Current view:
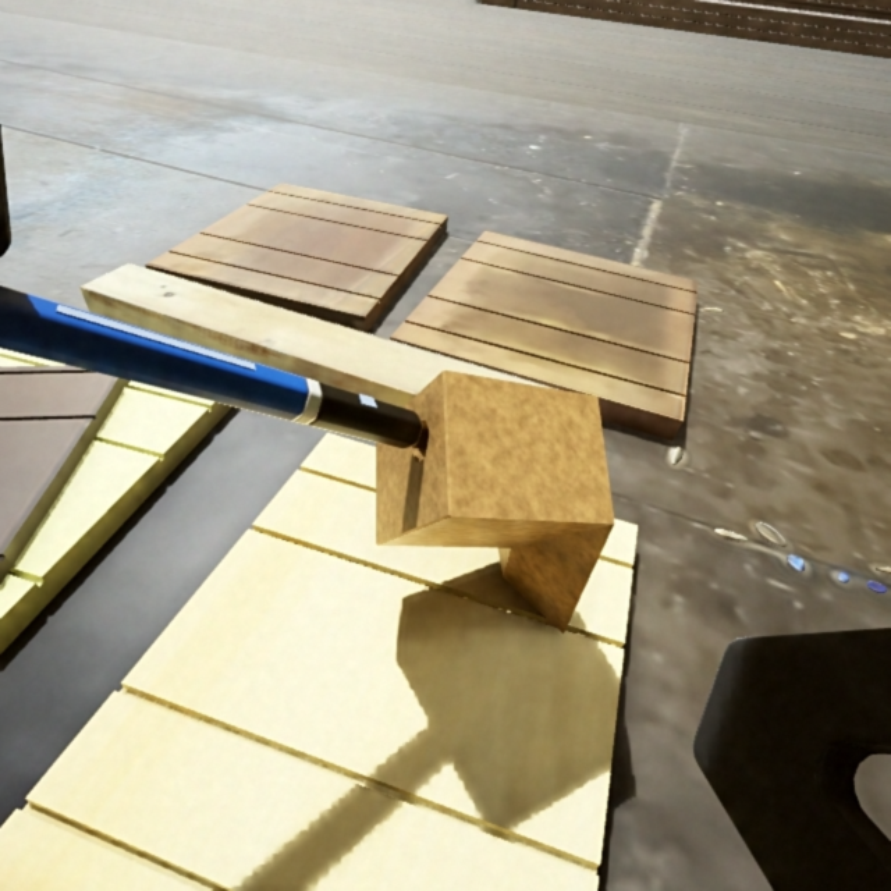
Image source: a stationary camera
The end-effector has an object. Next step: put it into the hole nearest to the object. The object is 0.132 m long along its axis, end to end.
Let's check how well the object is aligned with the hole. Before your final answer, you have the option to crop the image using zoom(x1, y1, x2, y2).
zoom(280, 370, 480, 570)
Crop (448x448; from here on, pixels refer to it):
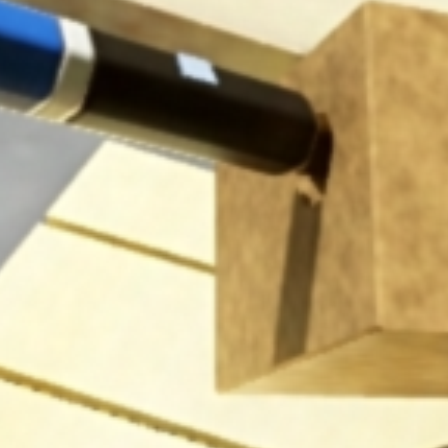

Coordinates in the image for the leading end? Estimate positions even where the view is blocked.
[303, 138]

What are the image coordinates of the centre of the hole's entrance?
[313, 159]

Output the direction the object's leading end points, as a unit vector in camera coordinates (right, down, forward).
[0.78, 0.21, 0.59]

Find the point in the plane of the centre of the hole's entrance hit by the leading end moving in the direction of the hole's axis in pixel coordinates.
[313, 140]

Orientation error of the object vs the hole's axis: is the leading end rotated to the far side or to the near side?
Far side

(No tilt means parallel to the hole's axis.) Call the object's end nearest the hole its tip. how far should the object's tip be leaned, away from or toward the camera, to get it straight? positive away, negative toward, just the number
-11.1°

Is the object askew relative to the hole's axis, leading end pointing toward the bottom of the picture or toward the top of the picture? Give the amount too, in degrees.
7.3° down

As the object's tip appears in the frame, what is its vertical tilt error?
Tip tilted down
